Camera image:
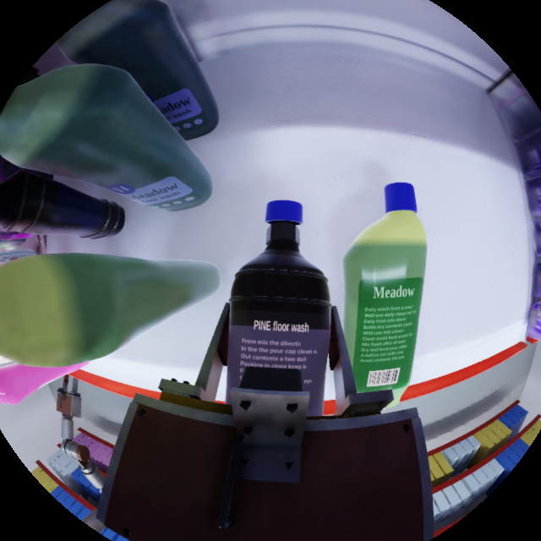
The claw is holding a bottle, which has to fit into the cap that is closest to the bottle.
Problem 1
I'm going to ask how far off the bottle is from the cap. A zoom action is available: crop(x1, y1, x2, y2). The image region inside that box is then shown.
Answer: crop(200, 200, 350, 350)
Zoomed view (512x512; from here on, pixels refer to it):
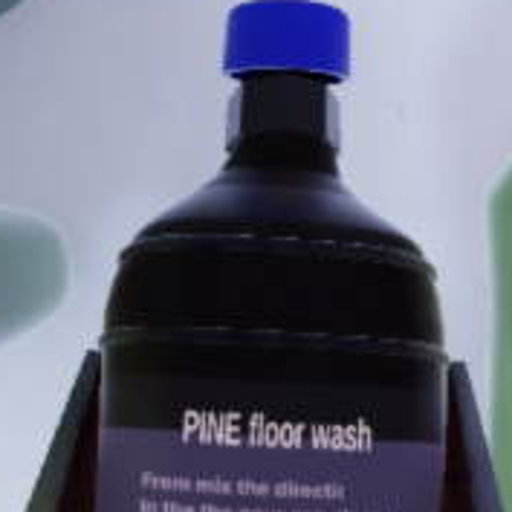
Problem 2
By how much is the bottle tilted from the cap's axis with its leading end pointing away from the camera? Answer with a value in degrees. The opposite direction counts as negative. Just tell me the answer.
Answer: 23
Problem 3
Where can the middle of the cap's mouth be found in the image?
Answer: (286, 77)
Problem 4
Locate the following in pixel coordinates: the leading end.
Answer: (283, 101)
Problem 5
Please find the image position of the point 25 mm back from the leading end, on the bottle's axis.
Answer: (280, 196)
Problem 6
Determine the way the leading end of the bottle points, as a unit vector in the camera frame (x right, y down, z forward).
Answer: [0.06, -0.95, 0.32]
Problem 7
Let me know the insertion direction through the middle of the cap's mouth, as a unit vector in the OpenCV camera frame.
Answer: [0.04, -1.00, -0.08]
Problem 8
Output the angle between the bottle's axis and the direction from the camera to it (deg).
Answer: 61°
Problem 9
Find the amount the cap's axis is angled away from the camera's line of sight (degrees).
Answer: 82°
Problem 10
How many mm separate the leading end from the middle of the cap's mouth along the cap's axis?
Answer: 6.7 mm
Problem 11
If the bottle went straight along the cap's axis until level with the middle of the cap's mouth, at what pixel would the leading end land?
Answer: (284, 74)
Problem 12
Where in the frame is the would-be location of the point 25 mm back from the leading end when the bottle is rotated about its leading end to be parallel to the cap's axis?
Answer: (279, 204)
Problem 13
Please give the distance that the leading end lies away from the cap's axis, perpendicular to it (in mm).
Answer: 5.2 mm
